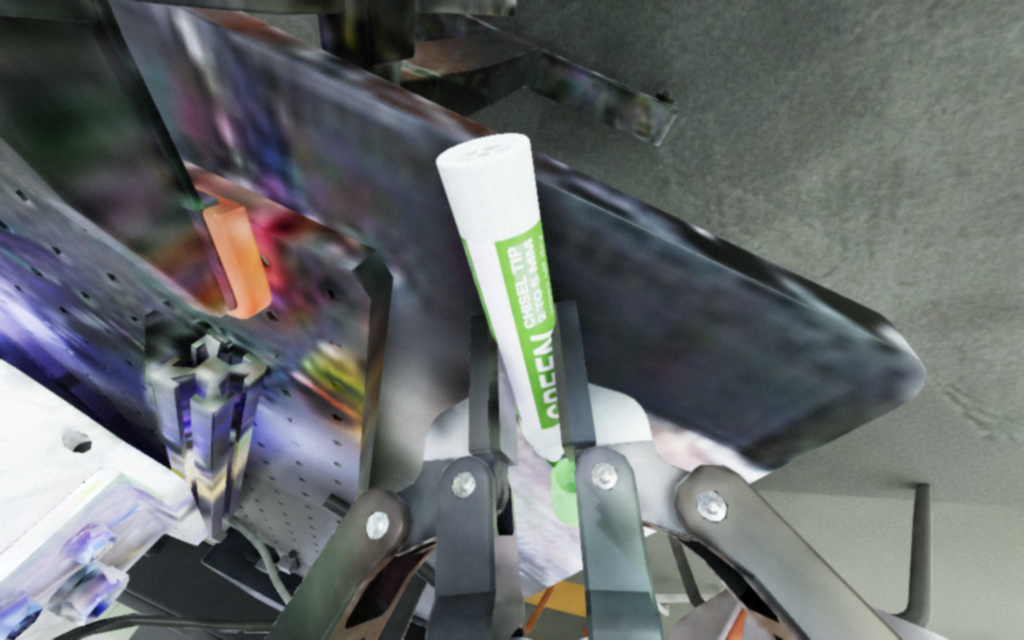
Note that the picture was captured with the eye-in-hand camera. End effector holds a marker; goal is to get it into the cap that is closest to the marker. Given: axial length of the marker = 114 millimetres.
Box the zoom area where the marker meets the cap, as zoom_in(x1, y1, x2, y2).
zoom_in(510, 390, 620, 500)
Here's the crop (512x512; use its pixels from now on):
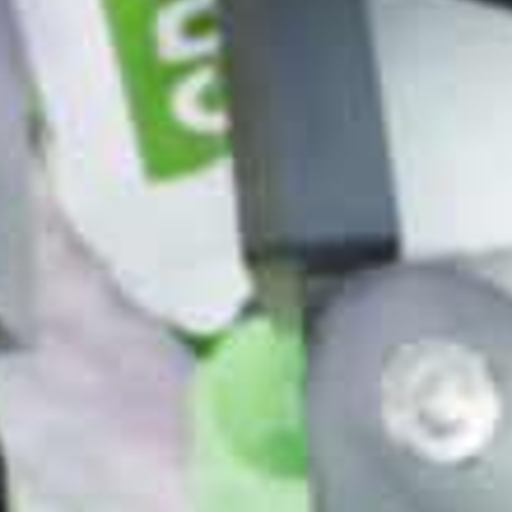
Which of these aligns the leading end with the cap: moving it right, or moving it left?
right
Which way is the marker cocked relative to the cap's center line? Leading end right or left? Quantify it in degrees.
4 degrees right
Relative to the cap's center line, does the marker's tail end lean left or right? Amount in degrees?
4 degrees left
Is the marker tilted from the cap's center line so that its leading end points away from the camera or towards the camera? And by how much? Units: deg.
2 degrees away
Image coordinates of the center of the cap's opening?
[290, 402]
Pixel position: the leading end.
[204, 334]
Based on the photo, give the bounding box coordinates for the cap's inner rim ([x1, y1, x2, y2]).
[210, 330, 371, 479]
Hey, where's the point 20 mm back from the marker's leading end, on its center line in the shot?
[170, 193]
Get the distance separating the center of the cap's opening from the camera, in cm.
16.0 cm
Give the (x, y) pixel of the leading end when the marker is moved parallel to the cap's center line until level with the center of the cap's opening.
[210, 400]
